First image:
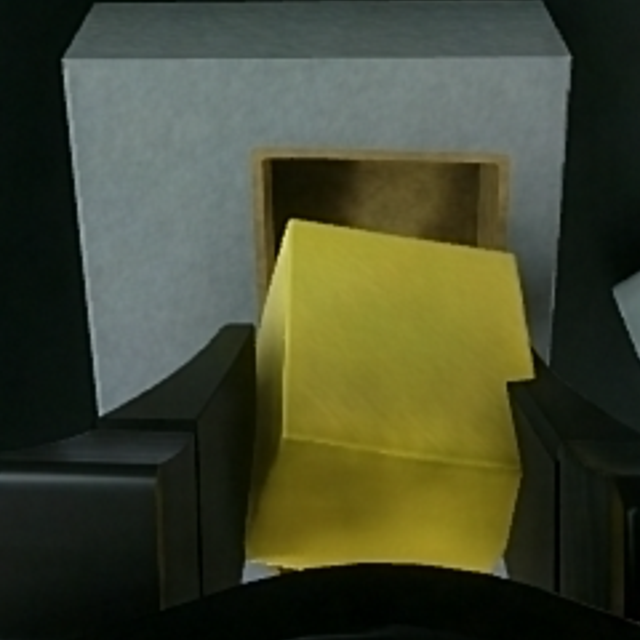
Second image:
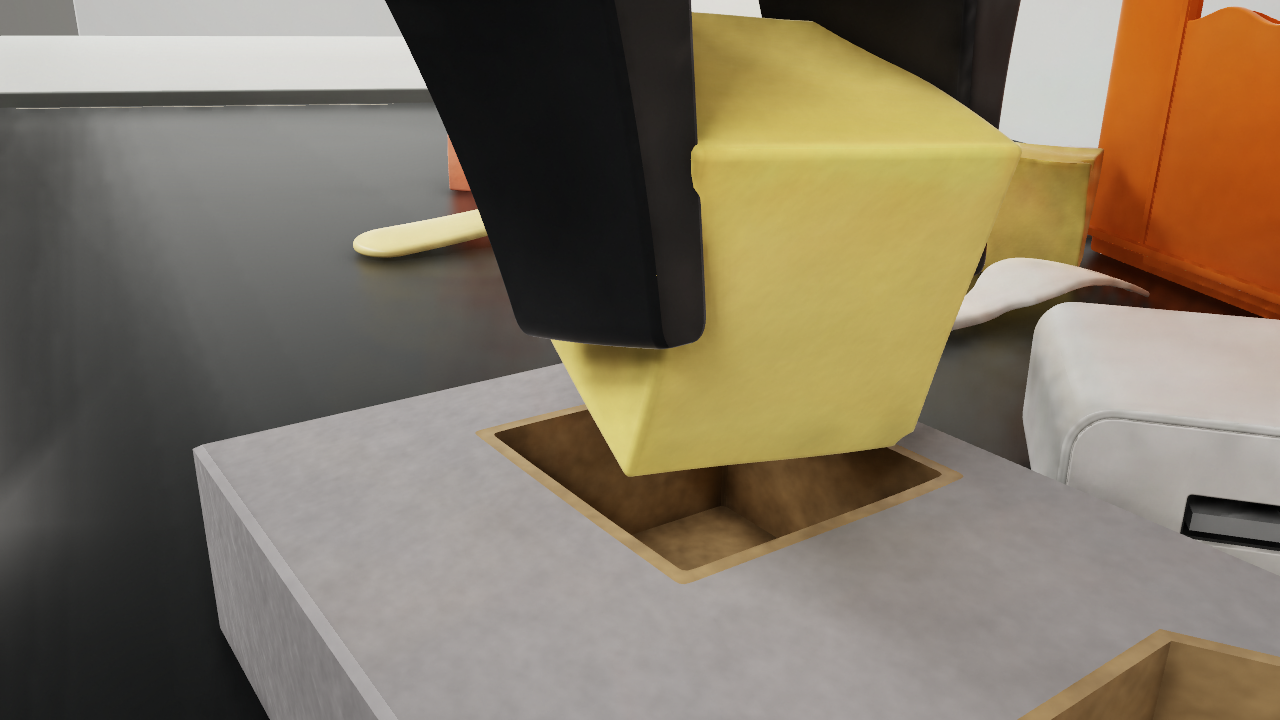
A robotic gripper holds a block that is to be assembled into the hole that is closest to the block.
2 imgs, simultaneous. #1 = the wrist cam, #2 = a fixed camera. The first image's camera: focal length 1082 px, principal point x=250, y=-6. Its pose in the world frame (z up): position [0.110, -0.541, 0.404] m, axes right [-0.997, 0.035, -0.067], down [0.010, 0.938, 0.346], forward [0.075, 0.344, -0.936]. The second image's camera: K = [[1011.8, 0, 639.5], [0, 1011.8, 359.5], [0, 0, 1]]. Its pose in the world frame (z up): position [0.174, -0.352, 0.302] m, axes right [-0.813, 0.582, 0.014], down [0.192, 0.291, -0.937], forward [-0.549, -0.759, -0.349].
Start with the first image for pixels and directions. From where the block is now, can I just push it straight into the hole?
No. Swing the block's rear end 18 degrees toward the viewer, pivoting on its leading end. Twist it 12 degrees anticlockwise, as seen from its rear end. Then slide it straight in.
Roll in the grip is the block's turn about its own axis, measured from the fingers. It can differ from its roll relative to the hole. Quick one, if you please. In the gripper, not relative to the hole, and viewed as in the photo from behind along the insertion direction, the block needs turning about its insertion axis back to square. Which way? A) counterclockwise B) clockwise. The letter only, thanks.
A
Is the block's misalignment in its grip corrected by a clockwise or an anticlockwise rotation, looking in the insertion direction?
Anticlockwise
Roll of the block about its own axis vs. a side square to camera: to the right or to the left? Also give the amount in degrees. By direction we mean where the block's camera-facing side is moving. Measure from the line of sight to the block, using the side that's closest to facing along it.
15 degrees right
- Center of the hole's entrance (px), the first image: x=379, y=262
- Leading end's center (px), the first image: x=377, y=304
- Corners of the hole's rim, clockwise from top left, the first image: x=261, y=157, x=501, y=158, x=491, y=360, x=268, y=357
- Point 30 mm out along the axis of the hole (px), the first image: x=389, y=385
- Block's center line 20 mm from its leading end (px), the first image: x=382, y=422
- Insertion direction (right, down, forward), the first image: [0.07, -0.35, 0.94]
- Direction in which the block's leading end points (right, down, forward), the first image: [0.06, -0.61, 0.79]
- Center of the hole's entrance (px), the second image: x=710, y=453
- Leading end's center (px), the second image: x=707, y=364
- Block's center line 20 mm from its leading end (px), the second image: x=750, y=211
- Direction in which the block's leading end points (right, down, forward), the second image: [-0.19, 0.80, 0.56]
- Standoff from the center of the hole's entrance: 11.6 mm
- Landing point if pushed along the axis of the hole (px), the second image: x=703, y=454
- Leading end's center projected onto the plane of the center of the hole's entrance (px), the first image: x=374, y=261
